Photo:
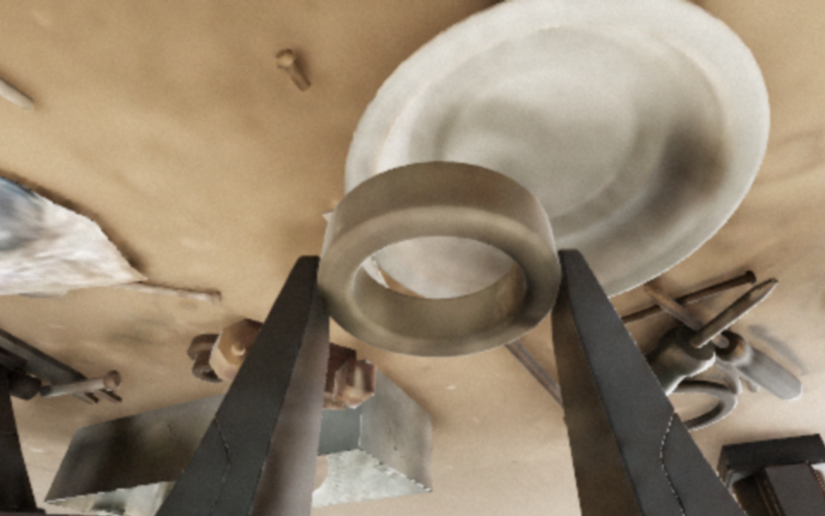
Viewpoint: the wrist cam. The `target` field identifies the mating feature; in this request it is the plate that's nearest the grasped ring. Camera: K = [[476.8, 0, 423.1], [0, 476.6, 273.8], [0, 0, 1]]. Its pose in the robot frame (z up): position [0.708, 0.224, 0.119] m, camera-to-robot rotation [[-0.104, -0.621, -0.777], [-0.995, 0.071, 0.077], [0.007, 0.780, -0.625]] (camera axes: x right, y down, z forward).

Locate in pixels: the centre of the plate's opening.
[544, 204]
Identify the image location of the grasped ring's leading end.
[437, 249]
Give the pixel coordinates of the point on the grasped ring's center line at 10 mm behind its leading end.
[438, 284]
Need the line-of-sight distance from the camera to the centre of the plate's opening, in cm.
13.1 cm
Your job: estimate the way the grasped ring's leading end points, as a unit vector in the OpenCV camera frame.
[0.00, -0.77, 0.63]
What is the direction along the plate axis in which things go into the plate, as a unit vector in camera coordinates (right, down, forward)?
[-0.01, -0.78, 0.63]
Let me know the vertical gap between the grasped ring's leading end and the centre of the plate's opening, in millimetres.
22.3 mm
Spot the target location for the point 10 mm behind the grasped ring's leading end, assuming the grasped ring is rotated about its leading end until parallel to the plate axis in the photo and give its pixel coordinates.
[439, 285]
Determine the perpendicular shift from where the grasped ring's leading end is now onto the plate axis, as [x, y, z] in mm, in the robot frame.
[-10.7, -27.9, 0.0]
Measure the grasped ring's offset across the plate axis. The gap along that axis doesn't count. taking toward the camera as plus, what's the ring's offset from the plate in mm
+13.7 mm
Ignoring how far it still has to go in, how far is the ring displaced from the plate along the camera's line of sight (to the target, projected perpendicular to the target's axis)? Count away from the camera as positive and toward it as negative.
-13.7 mm
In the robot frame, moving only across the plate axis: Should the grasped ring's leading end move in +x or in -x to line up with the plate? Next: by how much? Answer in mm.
-x, 10.7 mm
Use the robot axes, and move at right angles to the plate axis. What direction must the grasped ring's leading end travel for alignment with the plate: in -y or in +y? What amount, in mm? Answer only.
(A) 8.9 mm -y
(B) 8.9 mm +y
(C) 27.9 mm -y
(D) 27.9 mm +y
C
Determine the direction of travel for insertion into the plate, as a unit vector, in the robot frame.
[0.00, 0.00, -1.00]
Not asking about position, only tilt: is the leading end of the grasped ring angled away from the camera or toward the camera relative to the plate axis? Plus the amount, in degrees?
Away, 1°
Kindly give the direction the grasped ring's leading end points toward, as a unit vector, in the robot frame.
[-0.01, -0.01, -1.00]
